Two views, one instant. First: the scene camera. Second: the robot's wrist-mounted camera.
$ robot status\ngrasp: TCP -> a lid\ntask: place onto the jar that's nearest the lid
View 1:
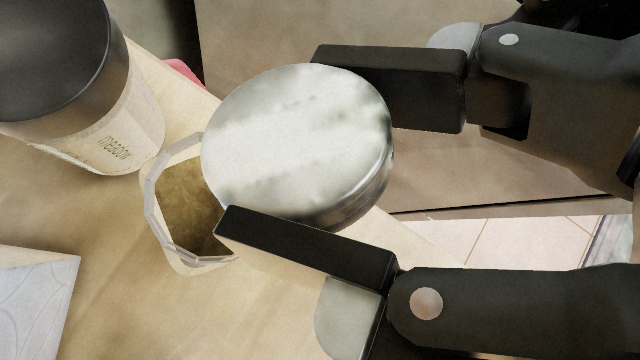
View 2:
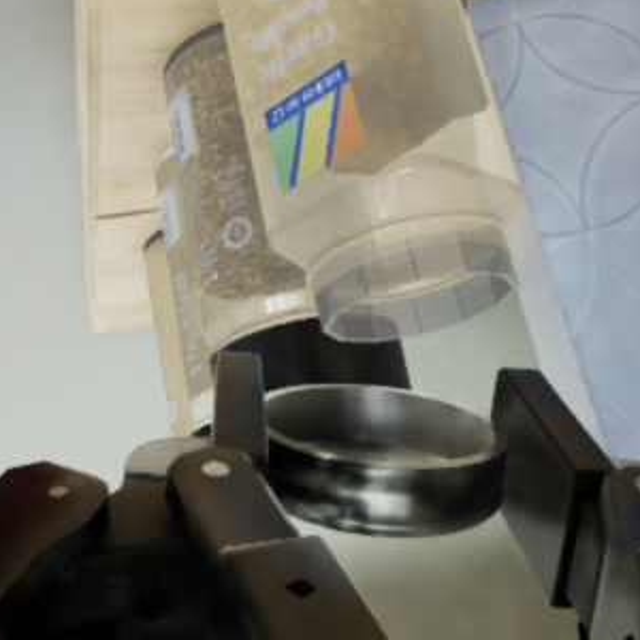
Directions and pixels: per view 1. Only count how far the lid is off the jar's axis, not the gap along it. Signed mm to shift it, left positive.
21 mm

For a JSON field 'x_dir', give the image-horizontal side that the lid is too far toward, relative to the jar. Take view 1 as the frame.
right

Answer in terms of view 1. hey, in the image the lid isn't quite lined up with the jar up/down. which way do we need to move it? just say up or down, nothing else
down

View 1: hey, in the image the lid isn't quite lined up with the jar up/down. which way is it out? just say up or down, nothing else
up

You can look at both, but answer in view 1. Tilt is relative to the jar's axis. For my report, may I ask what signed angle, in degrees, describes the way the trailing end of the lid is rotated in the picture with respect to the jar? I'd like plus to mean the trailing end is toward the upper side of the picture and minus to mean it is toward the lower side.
+24°

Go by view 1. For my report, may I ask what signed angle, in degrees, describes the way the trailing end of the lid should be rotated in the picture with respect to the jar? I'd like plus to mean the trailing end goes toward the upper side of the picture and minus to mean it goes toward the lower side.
-24°

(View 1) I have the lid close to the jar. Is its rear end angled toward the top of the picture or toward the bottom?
Top

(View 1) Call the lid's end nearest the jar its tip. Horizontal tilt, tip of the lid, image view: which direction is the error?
Right
